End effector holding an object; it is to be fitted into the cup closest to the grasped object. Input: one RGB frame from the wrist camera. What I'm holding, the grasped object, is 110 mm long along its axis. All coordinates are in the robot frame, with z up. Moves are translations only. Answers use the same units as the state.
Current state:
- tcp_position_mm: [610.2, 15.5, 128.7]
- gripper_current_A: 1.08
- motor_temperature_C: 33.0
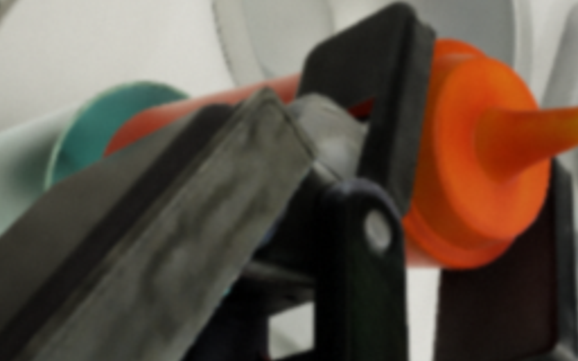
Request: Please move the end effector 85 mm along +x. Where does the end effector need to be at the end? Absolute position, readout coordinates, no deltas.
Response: [695.2, 15.5, 128.7]
